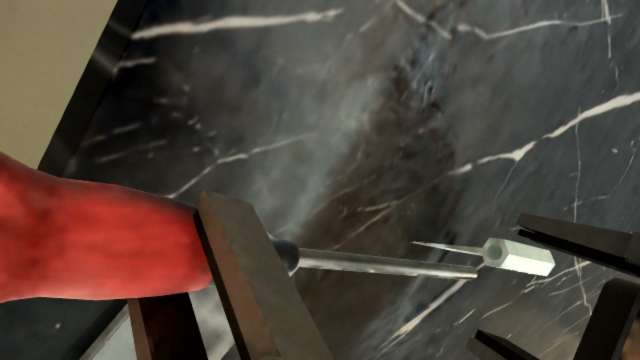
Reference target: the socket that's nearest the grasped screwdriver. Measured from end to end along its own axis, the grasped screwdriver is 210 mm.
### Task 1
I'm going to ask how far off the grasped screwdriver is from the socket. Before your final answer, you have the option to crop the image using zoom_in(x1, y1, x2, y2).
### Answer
zoom_in(440, 220, 550, 330)
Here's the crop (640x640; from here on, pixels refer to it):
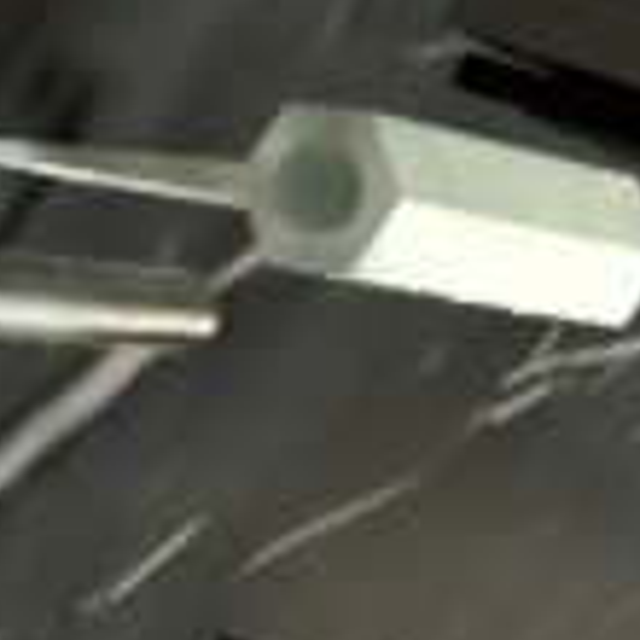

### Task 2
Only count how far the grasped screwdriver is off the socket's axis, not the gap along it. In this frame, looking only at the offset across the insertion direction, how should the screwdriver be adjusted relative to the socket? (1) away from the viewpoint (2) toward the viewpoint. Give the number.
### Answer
2

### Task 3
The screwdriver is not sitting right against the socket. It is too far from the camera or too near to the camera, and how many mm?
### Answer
Too far from the camera, by 1.4 mm.

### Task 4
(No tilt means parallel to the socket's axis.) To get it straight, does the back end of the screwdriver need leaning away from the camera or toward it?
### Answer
Away from the camera

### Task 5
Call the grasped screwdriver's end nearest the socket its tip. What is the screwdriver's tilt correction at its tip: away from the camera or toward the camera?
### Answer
The tip needs 2.6° toward the camera.

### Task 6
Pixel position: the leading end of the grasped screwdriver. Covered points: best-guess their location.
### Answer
(187, 311)

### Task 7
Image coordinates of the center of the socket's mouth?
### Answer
(316, 188)

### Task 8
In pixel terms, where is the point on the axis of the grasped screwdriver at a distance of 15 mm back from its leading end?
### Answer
(67, 300)

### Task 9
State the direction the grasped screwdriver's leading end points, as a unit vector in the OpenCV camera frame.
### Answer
[0.69, 0.16, 0.70]

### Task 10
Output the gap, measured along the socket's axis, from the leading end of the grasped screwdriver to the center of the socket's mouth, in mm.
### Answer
11.3 mm

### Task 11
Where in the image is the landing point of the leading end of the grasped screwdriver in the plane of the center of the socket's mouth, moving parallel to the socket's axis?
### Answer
(276, 326)

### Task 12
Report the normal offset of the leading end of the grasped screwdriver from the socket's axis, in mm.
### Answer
9.9 mm
